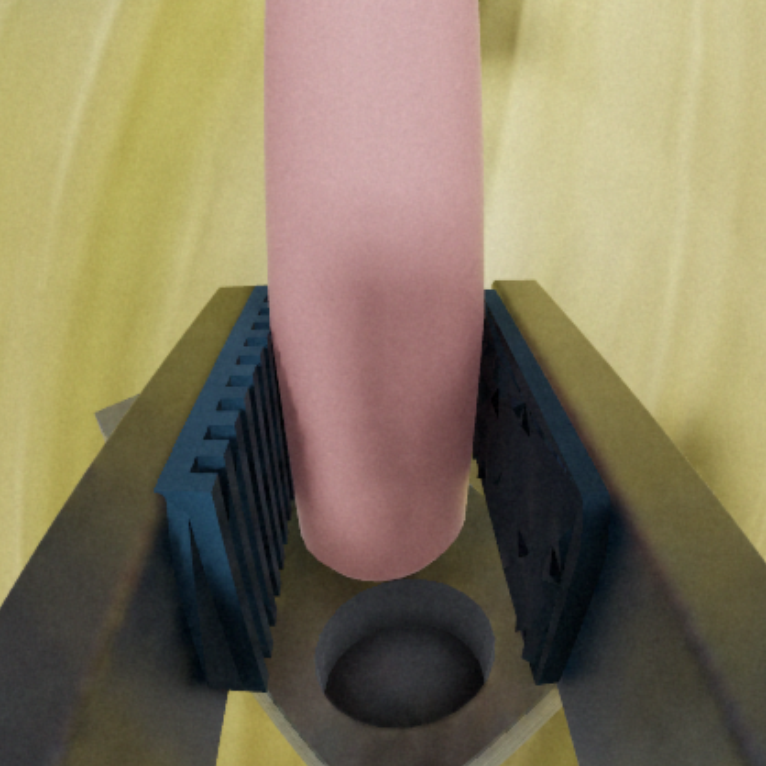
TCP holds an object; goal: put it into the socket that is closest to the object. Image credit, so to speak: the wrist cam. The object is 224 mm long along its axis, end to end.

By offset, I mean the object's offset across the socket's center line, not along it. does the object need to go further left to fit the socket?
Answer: no
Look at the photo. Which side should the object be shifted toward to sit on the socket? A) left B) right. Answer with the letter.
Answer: B
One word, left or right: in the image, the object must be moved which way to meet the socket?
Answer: right
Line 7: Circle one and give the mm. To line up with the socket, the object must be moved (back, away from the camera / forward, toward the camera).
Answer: Forward, toward the camera, 14.8 mm
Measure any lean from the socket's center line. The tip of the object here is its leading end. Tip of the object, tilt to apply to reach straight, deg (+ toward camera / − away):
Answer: -3°
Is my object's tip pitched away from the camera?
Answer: No.
